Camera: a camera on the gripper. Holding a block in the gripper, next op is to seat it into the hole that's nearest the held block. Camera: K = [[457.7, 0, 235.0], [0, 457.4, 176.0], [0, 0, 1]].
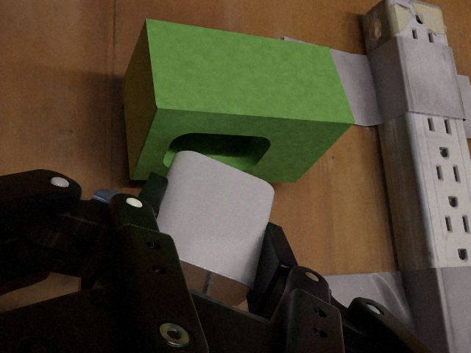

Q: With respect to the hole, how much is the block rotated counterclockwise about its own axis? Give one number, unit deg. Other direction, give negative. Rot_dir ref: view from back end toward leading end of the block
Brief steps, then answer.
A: Across its leading end, its midline runs from [170, 162] to [266, 202]
Matched to the hole, that would run from [170, 163] to [266, 202]
So it's rolled about 0°
Answer: 0
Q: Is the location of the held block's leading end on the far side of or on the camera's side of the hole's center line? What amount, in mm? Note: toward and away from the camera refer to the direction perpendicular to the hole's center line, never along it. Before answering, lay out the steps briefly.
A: Leading end at [219, 183], hole at [217, 153]
Gap along the axis ≈ 13.9 mm
Pushed straight in, it lands at [214, 153]
Its miss has a component of 1.1 px towards the camera
Scale that way ≈ 1.23 px/mm
Offset = 1.1 / 1.23 = 0.9 mm
Answer: 0.9 mm to the camera's side
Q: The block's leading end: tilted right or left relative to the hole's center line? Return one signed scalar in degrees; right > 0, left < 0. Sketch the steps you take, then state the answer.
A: Leading end at [219, 183]
30 mm back along its center line: [199, 250]
If it were straight, that would be at [232, 255]
The difference has a component of 31.5 px left
At about 2.78 px/mm, that's 31.5 / 2.78 = 11.3 mm
Its back end leans asin(11.3 / 30) = 22° that way, so its leading end points right
Answer: 22
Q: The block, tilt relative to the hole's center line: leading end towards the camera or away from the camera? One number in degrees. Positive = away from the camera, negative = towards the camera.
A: 10
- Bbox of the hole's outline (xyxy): [163, 132, 270, 171]
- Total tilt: 24°
